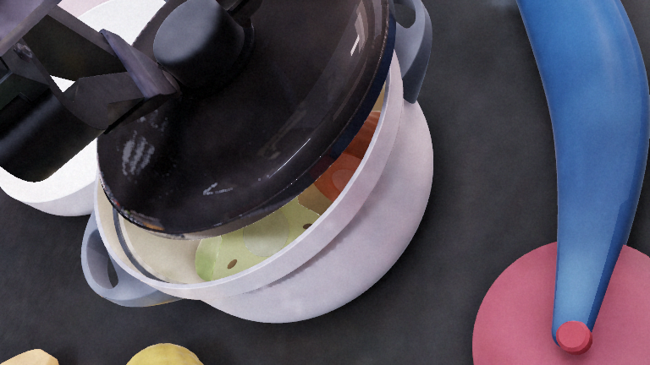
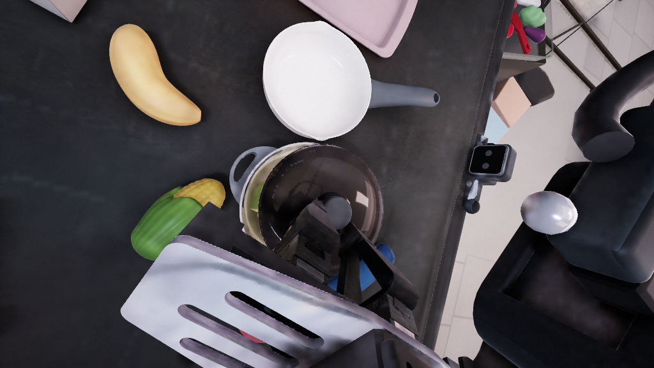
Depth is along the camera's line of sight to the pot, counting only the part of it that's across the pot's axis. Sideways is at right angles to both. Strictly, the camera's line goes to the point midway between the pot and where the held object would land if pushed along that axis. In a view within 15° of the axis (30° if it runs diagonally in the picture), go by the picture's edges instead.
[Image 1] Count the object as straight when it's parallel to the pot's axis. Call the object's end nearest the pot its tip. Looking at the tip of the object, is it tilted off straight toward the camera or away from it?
Toward
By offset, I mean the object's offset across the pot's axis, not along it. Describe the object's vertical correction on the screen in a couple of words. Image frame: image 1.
Move it down
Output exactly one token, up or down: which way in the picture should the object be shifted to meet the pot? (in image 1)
down
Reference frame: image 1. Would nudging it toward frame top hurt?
Yes
